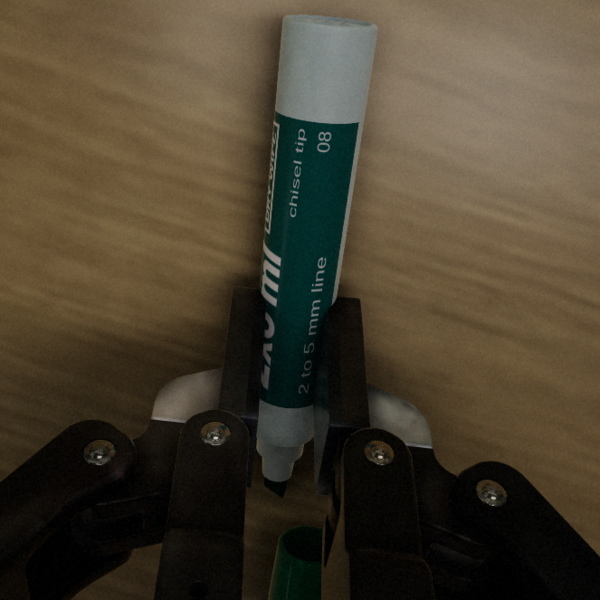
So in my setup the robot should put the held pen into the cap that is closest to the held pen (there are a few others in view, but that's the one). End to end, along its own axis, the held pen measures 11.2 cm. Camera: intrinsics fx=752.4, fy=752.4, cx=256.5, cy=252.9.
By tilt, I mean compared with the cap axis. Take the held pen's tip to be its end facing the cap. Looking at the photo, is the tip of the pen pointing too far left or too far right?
It's pointing too far left.

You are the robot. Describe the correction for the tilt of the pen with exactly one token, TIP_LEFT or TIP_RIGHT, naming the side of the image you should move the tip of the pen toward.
TIP_RIGHT

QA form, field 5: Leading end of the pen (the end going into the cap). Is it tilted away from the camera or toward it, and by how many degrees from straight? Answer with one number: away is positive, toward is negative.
8°

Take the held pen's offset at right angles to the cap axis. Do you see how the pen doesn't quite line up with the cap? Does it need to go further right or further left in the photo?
It needs to go further right.

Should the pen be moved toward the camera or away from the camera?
toward the camera
